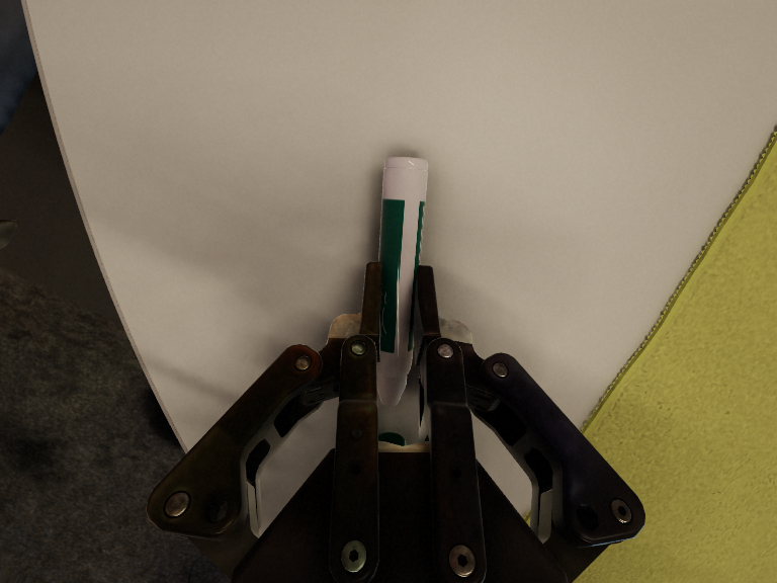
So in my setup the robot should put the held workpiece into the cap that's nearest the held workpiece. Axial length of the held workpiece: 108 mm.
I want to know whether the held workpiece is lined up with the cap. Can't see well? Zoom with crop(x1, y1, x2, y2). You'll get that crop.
crop(310, 270, 540, 500)
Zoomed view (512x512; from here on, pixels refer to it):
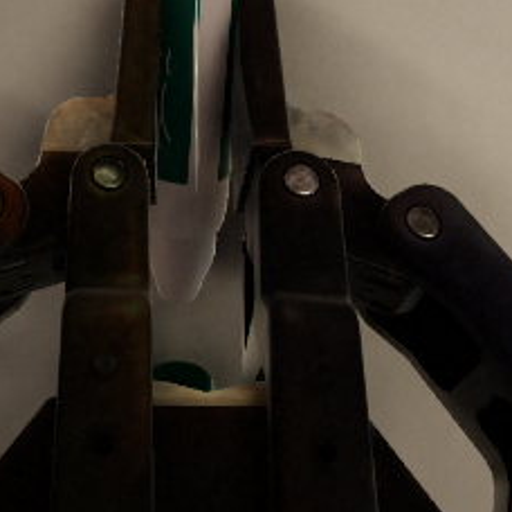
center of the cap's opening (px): (176, 382)
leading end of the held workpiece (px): (177, 293)
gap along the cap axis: 22 mm
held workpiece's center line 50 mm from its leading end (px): (193, 65)

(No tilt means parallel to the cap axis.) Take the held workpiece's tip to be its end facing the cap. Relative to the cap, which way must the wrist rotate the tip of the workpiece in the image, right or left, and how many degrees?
Right, 3 degrees
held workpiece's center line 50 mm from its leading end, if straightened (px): (178, 64)
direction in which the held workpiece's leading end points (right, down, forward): [-0.06, 0.97, 0.24]

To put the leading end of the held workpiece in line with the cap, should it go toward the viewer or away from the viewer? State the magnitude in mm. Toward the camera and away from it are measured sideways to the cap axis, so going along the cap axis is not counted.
away, 2 mm

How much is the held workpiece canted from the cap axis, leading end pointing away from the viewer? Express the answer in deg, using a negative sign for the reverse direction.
1
